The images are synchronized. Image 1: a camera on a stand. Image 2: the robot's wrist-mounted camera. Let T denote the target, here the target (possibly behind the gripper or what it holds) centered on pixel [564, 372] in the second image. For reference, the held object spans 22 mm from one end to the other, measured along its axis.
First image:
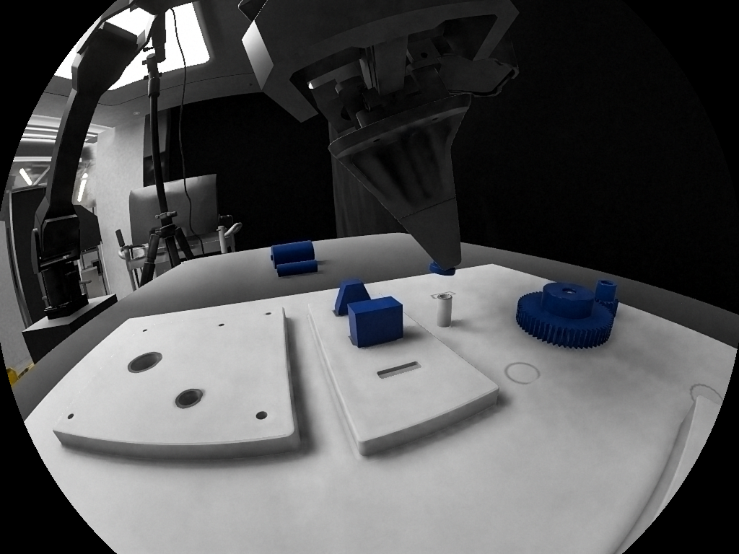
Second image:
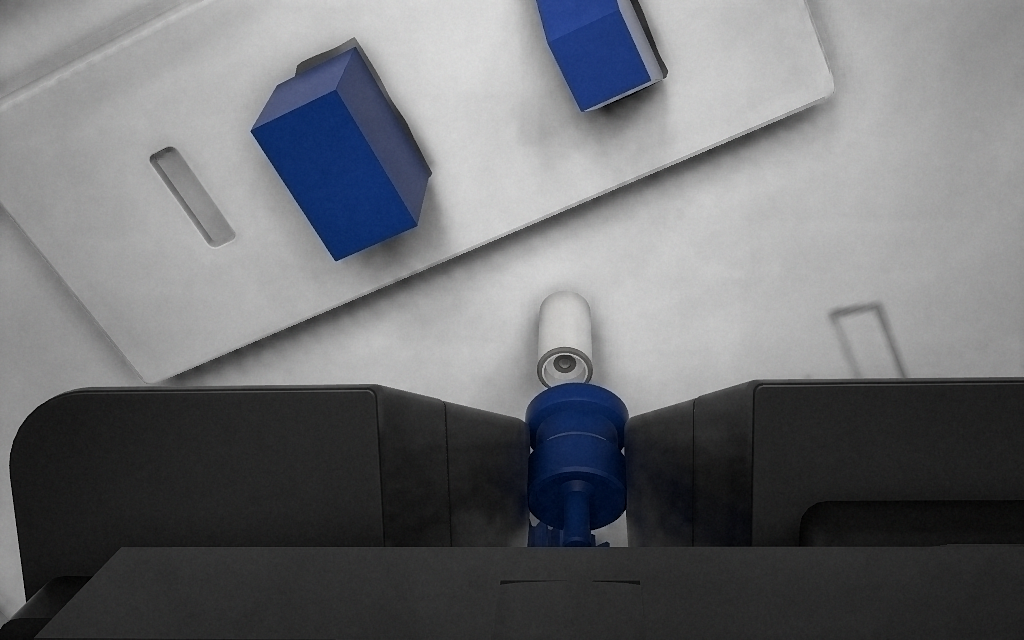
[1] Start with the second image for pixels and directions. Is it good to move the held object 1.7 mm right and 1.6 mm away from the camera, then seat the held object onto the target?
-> Not yet. That move goes the wrong way. Swing the held object's tail end 10.2° toward the camera, pivoting on its leading end. Shift the held object 1.7 mm left and 1.6 mm away from the camera. Then slide it straight on.
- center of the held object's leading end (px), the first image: [441, 272]
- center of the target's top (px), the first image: [444, 296]
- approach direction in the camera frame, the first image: [0.06, 0.96, 0.26]
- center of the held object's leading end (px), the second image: [576, 416]
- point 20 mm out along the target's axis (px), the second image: [564, 456]
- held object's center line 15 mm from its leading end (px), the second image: [576, 501]
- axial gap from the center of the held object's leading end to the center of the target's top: 13.2 mm
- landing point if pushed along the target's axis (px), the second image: [576, 363]
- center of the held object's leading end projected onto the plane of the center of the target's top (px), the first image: [441, 295]
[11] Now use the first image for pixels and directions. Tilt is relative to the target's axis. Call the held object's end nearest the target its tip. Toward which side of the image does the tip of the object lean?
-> Left
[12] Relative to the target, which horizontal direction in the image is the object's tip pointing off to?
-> Left
